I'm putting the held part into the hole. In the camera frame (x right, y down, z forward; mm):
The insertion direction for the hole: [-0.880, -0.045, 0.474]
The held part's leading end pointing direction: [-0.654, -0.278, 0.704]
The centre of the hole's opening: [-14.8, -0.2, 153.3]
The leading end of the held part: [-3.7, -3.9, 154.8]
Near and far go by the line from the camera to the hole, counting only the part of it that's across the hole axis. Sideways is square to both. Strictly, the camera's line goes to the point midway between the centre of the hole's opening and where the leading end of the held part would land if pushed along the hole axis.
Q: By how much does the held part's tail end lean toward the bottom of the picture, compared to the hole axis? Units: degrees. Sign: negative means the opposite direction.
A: 14
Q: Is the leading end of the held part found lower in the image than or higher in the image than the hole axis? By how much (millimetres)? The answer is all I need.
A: 4 mm higher
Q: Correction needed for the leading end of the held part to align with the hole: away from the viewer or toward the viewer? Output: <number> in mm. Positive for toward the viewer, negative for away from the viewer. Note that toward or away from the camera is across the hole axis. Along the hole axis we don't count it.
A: 7
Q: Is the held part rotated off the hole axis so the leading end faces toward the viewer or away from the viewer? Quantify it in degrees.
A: 18° away
